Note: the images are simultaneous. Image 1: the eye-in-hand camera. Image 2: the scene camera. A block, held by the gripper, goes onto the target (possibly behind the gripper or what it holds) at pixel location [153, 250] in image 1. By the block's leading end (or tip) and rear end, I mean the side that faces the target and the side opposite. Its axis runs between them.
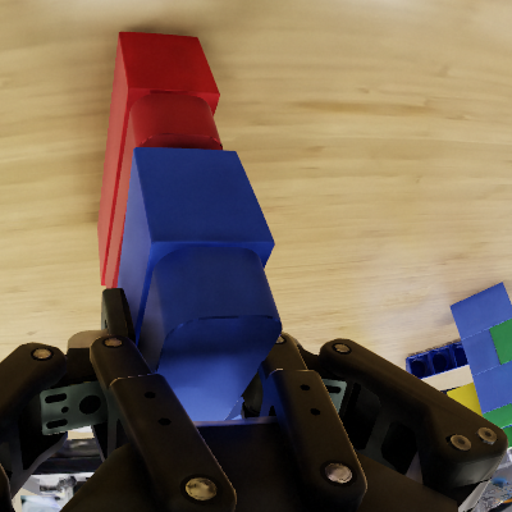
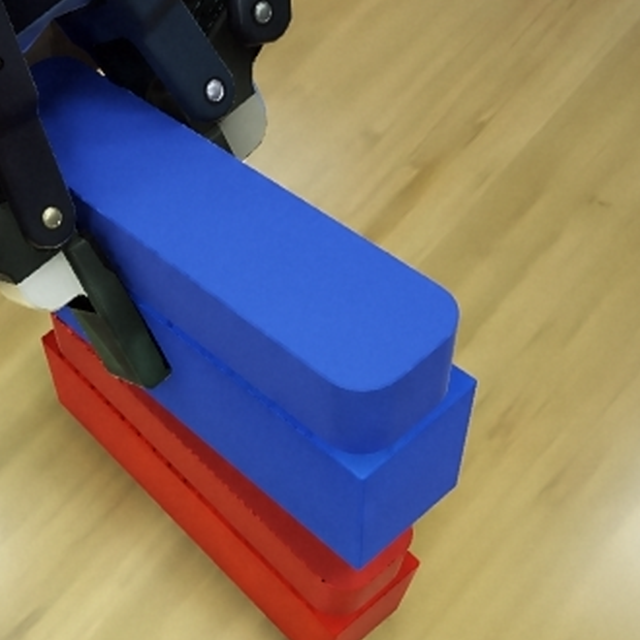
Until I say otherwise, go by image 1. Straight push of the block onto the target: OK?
No. Tilt the block's rear end 2° left and 8° away from the camera, pivoting on its leading end. Then slide it straight on.
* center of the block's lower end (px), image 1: [157, 285]
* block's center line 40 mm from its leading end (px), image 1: [173, 378]
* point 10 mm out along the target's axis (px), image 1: [156, 271]
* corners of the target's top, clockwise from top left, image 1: [138, 132], [231, 137], [161, 318], [105, 319]
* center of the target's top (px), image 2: [216, 405]
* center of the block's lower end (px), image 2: [215, 374]
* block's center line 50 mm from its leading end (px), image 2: [191, 226]
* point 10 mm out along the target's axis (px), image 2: [216, 386]
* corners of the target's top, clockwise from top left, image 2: [33, 298], [111, 240], [430, 531], [344, 605]
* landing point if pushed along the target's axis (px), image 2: [215, 406]
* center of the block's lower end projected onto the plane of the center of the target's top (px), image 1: [153, 250]
